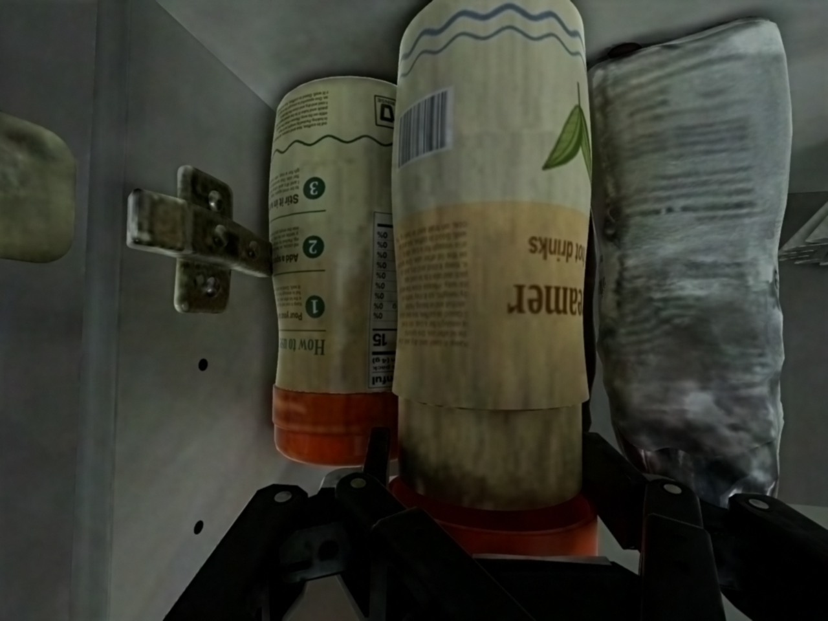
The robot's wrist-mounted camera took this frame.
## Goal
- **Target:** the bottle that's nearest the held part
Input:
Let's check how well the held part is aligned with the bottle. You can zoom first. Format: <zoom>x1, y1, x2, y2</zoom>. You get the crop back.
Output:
<zoom>270, 231, 660, 621</zoom>
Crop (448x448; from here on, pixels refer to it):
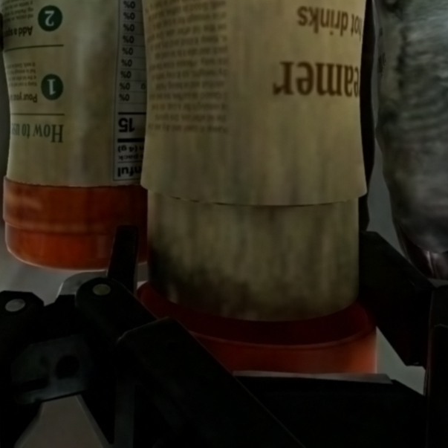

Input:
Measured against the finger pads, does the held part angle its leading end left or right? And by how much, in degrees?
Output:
Right, 1°

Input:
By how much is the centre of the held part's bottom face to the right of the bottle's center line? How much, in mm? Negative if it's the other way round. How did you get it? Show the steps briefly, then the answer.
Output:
Leading end at x=249, y=298, bottle at x=249, y=275
Gap along the axis ≈ 5.2 mm
Pushed straight on, it lands at x=249, y=282
Its miss has a component of 0.2 px left
Scale that way ≈ 3.11 px/mm
Offset = 0.2 / 3.11 = 0.1 mm
Answer: -0.1

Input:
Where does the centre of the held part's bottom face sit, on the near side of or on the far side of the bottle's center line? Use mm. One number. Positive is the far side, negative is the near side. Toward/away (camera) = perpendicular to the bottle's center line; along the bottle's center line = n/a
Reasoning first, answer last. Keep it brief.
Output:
Leading end at x=249, y=298, bottle at x=249, y=275
Gap along the axis ≈ 5.2 mm
Pushed straight on, it lands at x=249, y=282
Its miss has a component of 6.9 px to the near side
Scale that way ≈ 1.07 px/mm
Offset = 6.9 / 1.07 = 6.4 mm
Answer: -6.4

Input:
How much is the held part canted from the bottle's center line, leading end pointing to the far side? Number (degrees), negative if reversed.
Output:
5

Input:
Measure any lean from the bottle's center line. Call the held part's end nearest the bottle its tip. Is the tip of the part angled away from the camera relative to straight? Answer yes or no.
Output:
yes

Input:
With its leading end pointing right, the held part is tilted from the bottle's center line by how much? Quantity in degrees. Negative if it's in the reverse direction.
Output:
1

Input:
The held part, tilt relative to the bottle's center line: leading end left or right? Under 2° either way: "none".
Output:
none
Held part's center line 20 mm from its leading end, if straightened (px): x=249, y=362
